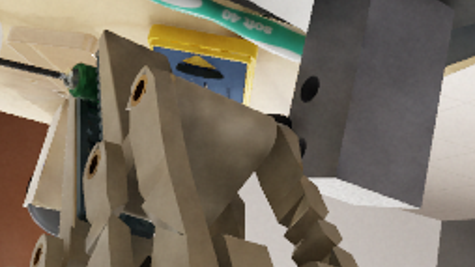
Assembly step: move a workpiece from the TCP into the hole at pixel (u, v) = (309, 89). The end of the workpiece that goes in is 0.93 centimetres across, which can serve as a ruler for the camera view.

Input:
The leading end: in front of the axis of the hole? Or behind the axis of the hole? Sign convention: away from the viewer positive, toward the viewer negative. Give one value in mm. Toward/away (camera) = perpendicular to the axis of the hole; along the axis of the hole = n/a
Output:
1.6
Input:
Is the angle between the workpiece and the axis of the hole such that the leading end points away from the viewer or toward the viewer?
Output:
Away
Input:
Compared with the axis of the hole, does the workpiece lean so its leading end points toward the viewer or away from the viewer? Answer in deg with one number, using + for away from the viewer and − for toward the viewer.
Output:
13.0
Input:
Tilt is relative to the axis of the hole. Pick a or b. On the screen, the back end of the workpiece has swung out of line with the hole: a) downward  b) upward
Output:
a
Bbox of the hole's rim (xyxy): [300, 75, 319, 102]
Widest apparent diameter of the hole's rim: 29 px
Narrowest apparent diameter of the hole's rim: 16 px
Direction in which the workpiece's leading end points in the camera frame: [0.76, 0.14, 0.63]
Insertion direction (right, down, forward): [0.84, 0.30, 0.45]
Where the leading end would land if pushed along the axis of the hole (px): x=288, y=129
